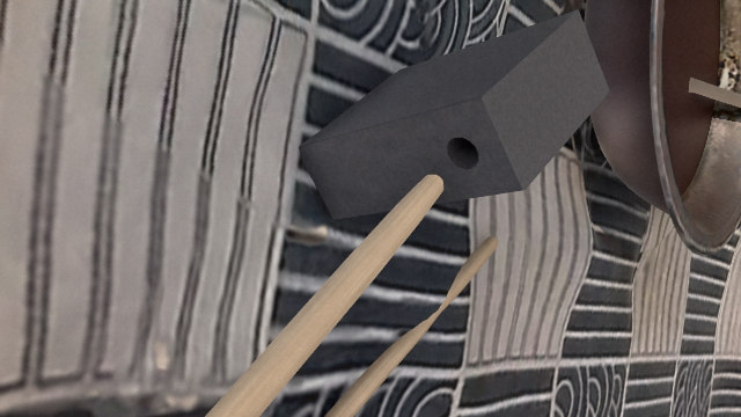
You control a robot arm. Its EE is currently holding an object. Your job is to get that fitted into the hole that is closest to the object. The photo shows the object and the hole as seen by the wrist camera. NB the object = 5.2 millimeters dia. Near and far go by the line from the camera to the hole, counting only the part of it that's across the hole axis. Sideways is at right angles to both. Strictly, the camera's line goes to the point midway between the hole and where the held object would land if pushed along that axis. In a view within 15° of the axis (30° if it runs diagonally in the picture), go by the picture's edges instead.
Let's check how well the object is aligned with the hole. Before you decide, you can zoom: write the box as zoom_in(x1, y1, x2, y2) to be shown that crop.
zoom_in(370, 110, 530, 270)
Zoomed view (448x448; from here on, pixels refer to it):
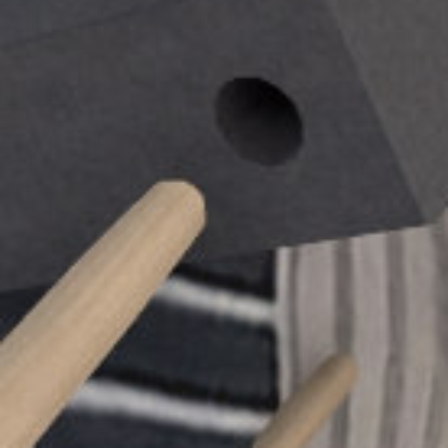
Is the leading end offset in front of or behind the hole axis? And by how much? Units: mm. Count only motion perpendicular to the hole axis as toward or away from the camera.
behind, 0.5 mm
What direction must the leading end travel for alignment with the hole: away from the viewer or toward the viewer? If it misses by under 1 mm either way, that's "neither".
neither
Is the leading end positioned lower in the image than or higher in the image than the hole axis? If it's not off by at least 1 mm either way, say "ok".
ok
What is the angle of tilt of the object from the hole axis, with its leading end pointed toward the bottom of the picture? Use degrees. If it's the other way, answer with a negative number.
-3
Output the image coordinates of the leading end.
x=184, y=199
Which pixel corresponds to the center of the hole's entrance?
x=258, y=121
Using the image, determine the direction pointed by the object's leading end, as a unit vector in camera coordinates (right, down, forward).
[0.52, -0.56, 0.64]
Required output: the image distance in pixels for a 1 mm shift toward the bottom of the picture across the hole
15.5
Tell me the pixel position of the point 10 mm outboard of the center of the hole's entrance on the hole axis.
x=179, y=198
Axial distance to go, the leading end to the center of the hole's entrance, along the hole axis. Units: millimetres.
9.2 mm
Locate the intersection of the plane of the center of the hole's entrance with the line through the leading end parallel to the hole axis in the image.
x=257, y=128
